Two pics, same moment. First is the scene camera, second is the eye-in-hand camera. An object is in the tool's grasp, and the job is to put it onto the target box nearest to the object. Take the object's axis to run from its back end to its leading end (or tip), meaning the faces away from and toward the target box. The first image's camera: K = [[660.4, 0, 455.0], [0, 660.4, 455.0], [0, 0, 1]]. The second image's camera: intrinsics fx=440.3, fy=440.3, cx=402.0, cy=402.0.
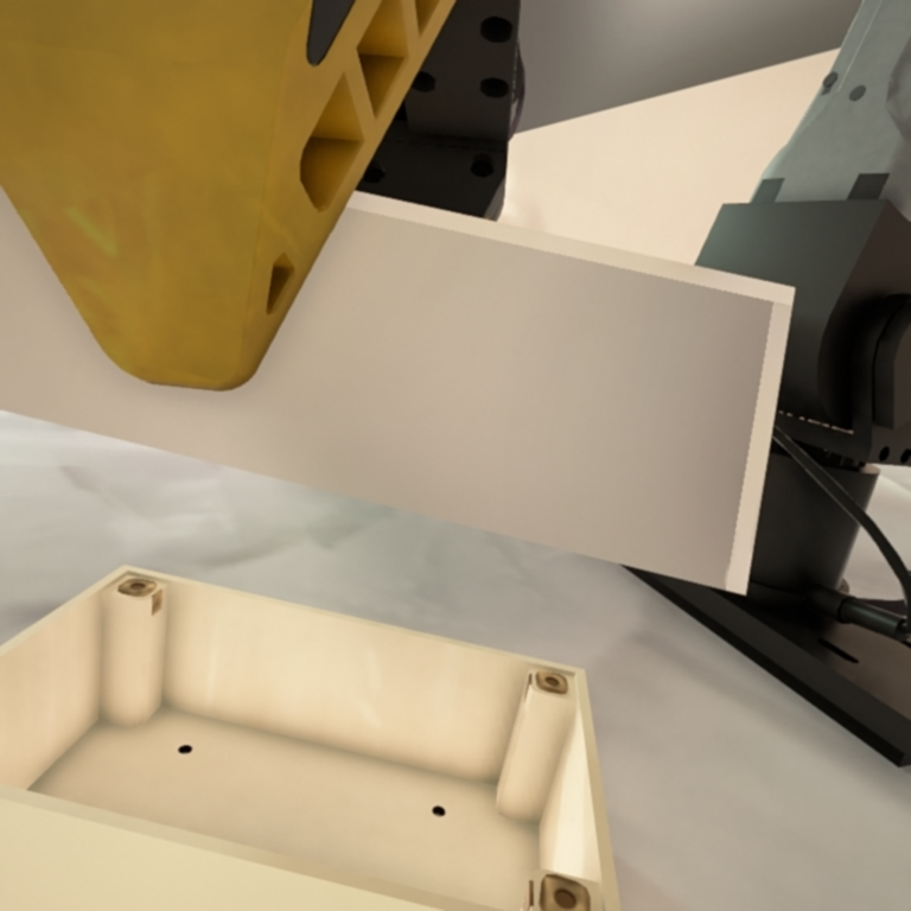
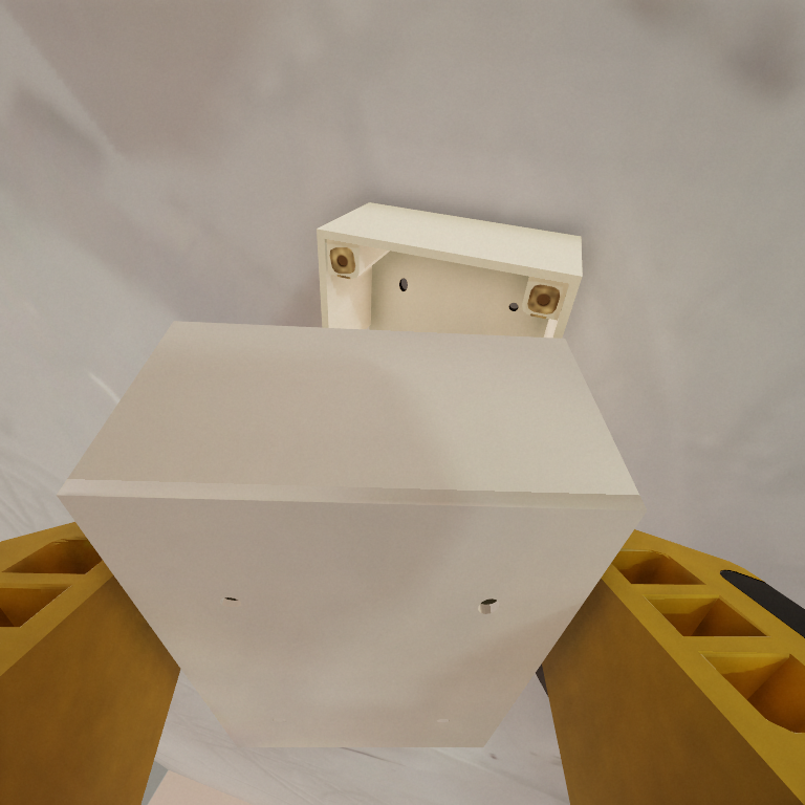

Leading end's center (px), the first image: (331, 490)
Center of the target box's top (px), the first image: (300, 702)
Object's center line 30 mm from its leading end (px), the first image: (377, 318)
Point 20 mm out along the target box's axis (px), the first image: (315, 603)
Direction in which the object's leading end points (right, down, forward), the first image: [-0.24, 0.97, -0.09]
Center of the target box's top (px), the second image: (420, 420)
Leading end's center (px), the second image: (370, 518)
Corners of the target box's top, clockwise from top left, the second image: (315, 227), (583, 275), (492, 551), (331, 499)
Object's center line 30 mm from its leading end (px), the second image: (363, 644)
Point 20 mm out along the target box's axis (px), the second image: (400, 462)
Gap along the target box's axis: 41.4 mm
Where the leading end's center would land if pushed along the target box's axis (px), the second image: (418, 419)
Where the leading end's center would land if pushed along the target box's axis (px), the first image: (299, 705)

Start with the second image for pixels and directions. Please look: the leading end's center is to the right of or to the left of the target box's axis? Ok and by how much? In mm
Left, 0.8 mm

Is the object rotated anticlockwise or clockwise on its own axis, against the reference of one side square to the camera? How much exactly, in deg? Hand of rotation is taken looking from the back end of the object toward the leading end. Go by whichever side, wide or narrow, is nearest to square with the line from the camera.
Anticlockwise, 1 deg

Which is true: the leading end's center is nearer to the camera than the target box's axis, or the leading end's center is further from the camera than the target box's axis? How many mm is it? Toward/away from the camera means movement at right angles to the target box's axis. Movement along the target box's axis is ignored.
Further, 0.4 mm

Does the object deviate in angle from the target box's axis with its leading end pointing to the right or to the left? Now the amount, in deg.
Left, 19 deg

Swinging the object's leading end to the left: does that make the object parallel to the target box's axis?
No

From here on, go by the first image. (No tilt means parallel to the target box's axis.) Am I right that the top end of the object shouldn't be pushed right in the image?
Yes

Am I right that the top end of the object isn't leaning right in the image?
No
